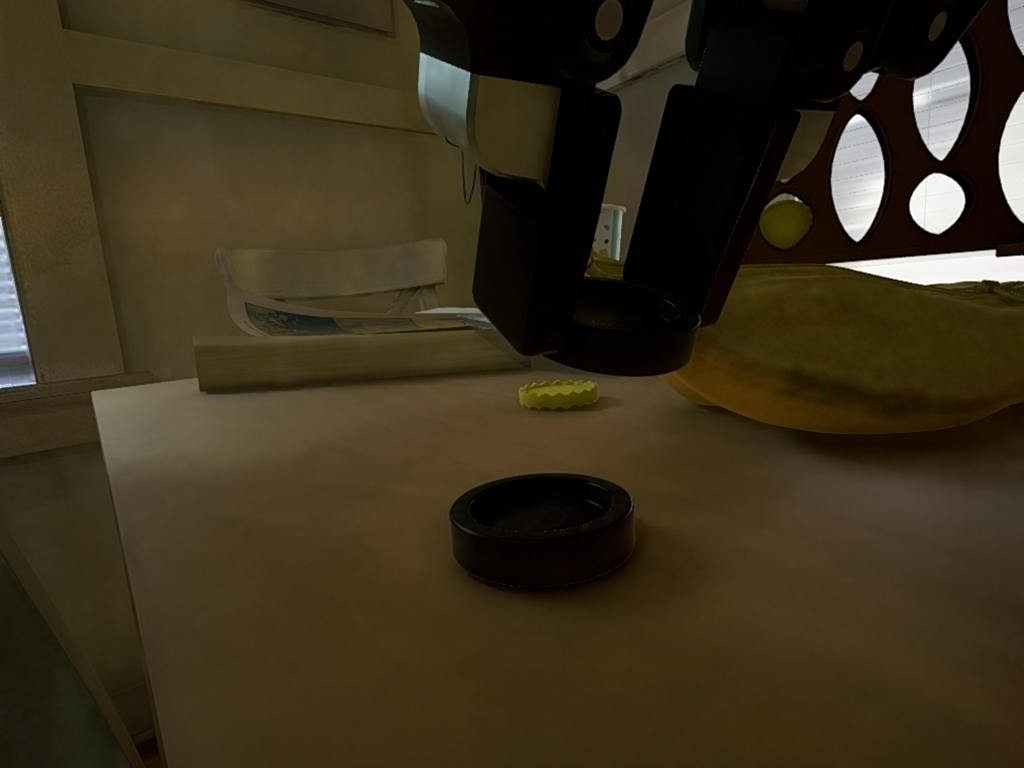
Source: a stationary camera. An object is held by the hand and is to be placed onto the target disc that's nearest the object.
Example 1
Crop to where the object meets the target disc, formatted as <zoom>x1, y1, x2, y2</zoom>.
<zoom>310, 100, 840, 630</zoom>
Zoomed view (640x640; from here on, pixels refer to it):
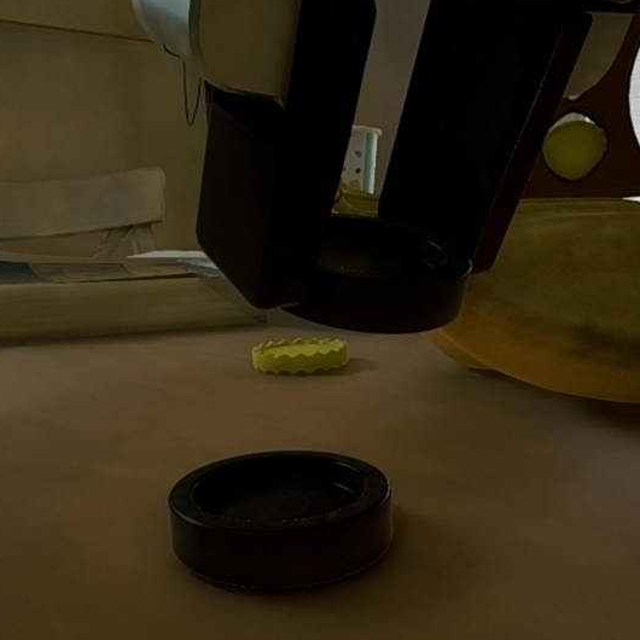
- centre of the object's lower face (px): [352, 289]
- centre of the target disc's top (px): [278, 484]
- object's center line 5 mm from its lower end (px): [358, 258]
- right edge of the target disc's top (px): [391, 479]
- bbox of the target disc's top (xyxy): [167, 448, 390, 532]
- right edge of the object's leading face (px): [457, 301]
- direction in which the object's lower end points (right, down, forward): [-0.10, 0.89, 0.45]
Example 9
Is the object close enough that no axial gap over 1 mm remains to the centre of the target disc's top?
no
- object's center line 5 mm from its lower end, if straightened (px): [351, 256]
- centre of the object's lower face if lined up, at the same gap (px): [265, 302]
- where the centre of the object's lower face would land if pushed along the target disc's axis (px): [361, 455]
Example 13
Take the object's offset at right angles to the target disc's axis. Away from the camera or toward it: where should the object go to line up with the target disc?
Toward it
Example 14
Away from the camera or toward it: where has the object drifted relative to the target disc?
Away from it
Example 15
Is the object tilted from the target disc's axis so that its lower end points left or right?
left
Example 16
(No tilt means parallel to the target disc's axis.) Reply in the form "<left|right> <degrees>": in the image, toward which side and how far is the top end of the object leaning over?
right 11.5
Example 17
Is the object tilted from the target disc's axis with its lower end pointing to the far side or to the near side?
far side
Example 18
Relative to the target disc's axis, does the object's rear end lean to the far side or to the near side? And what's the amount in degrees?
17.1 degrees to the near side
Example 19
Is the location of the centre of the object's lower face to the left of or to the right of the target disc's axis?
right
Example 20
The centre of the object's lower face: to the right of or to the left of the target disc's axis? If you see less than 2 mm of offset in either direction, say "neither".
right
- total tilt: 20.5 degrees
